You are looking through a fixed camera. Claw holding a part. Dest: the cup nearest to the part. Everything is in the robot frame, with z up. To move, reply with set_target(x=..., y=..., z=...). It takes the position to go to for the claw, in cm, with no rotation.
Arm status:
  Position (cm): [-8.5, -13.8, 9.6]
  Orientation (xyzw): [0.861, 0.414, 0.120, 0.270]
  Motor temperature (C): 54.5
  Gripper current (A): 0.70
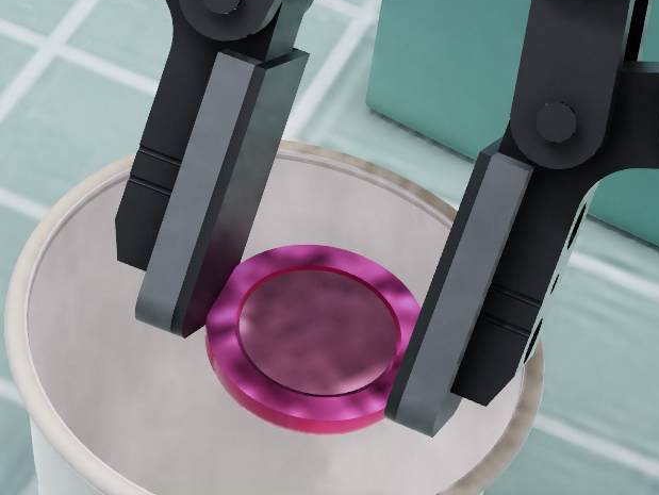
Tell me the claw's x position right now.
-8.5 cm

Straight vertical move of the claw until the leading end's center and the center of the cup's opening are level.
set_target(x=-8.5, y=-13.8, z=9.4)
